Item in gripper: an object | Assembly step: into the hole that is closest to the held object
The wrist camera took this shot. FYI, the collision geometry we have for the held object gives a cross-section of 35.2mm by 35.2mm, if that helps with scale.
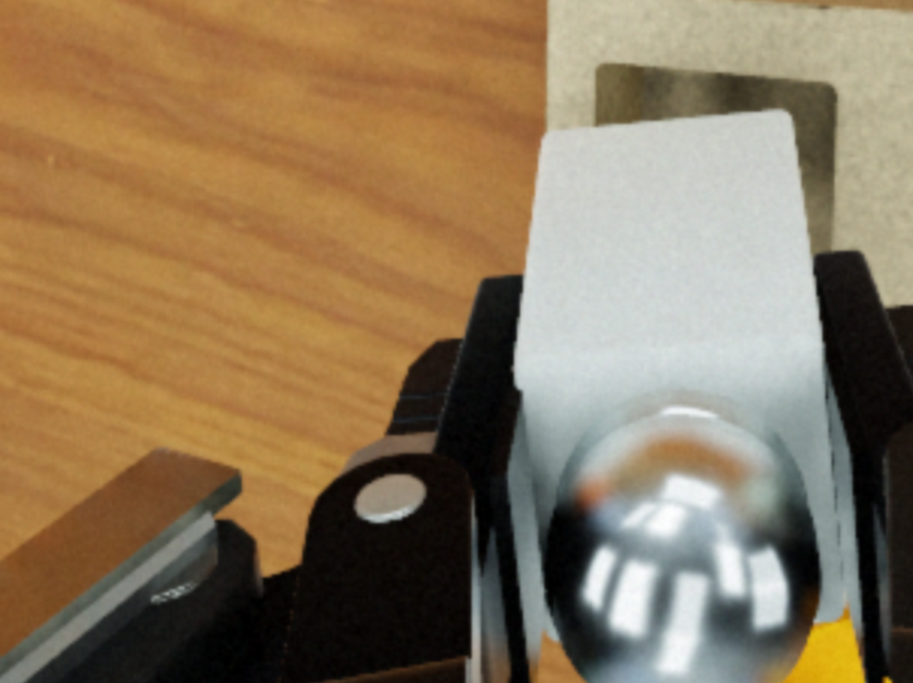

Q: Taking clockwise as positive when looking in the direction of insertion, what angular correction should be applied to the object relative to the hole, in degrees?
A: 6.6°
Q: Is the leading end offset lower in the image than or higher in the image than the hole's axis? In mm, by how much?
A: Lower, 2.6 mm
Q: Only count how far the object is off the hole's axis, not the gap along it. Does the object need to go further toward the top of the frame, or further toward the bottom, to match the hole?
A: Further toward the top
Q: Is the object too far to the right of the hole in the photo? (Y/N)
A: N
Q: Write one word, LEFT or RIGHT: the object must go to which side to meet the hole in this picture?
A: RIGHT
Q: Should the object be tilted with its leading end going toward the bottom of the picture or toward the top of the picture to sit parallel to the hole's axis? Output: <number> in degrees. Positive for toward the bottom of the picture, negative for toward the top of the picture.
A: +1.9
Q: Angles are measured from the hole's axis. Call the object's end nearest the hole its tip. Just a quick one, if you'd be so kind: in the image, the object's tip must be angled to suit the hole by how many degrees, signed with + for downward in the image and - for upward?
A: +1.9°
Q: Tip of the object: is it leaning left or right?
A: Left.
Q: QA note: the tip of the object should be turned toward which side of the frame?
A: Right
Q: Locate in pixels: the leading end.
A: (677, 237)
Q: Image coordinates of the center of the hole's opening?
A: (709, 193)
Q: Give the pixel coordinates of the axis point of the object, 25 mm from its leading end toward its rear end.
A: (678, 318)
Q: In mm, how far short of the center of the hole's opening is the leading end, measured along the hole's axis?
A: 12.4 mm
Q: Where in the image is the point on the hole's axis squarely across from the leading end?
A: (687, 221)
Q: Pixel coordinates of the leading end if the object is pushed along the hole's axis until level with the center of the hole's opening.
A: (700, 209)
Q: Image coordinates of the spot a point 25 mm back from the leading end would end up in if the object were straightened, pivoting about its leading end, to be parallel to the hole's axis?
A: (621, 307)
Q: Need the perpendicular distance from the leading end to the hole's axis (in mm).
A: 3.0 mm
